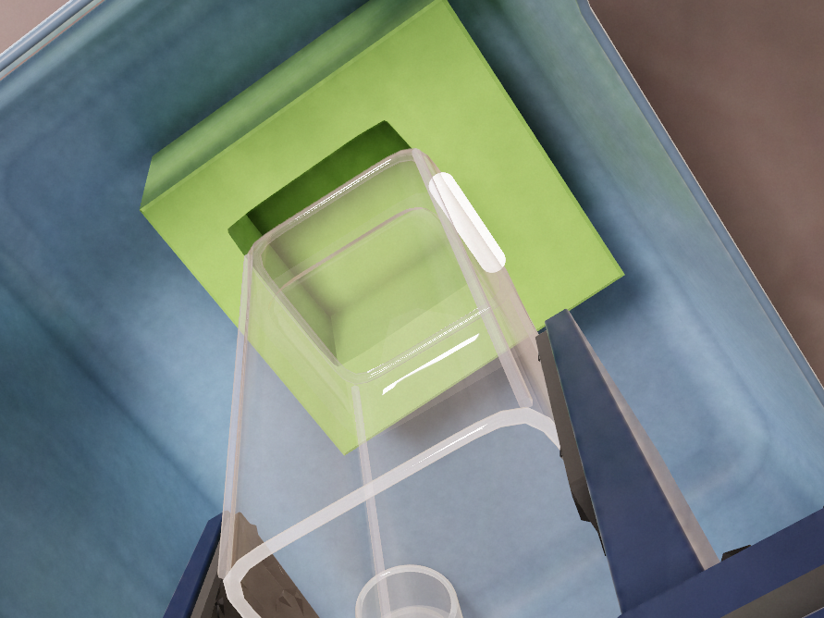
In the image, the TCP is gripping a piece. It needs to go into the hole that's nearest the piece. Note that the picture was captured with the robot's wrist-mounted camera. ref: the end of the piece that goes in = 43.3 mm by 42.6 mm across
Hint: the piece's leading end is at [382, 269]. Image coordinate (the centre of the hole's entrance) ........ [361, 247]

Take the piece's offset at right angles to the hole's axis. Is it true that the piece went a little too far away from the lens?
No

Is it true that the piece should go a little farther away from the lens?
Yes

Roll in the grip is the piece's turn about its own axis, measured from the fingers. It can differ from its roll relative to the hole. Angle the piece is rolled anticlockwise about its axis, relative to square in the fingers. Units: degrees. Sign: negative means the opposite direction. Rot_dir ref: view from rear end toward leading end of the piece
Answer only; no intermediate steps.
-1

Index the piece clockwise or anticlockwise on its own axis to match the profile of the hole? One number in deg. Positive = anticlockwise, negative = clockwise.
+1

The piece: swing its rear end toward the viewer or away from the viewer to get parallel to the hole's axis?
Toward

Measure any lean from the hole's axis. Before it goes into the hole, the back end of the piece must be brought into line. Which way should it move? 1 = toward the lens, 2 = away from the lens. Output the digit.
1

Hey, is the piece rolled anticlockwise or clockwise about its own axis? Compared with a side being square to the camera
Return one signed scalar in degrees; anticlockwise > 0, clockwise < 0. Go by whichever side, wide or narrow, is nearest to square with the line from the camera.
+21
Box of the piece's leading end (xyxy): [236, 134, 521, 389]
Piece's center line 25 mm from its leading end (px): [398, 337]
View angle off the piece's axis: 30°
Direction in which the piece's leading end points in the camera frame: [-0.11, -0.52, 0.85]
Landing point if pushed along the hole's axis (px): [367, 212]
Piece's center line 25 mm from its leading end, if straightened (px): [396, 322]
